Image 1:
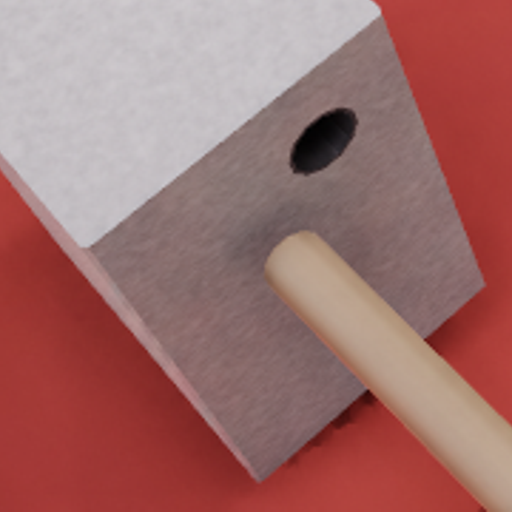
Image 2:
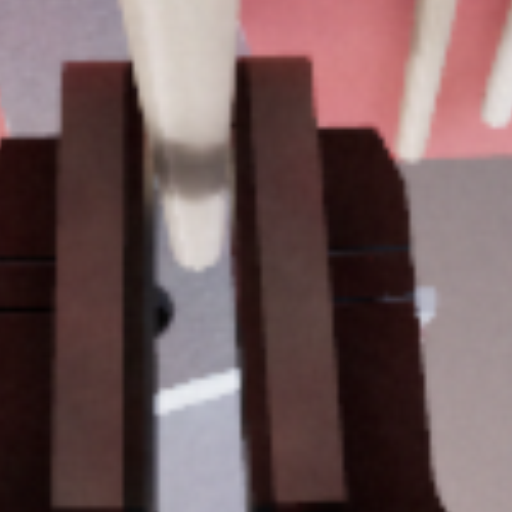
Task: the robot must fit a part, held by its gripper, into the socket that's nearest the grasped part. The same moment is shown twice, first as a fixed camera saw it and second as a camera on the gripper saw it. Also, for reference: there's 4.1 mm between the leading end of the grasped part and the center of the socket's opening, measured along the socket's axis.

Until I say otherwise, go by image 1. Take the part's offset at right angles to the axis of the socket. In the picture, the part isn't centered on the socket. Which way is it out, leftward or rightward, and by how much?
Leftward, 10.1 mm
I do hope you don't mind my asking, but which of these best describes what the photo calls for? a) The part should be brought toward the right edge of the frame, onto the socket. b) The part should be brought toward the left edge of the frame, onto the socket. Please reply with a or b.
a
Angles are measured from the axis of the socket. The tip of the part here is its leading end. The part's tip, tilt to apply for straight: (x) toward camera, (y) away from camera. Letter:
x
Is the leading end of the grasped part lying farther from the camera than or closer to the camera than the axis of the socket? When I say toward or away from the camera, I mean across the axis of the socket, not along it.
Farther
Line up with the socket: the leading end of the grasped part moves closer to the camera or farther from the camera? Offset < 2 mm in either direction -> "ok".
Closer
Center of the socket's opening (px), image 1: (323, 141)
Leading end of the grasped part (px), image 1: (288, 256)
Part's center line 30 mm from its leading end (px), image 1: (486, 455)
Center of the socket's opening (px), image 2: (143, 310)
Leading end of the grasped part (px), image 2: (196, 244)
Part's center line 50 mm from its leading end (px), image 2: (193, 193)
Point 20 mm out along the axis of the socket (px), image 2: (137, 292)
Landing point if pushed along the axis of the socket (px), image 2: (197, 249)
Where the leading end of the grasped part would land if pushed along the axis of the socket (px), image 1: (264, 230)
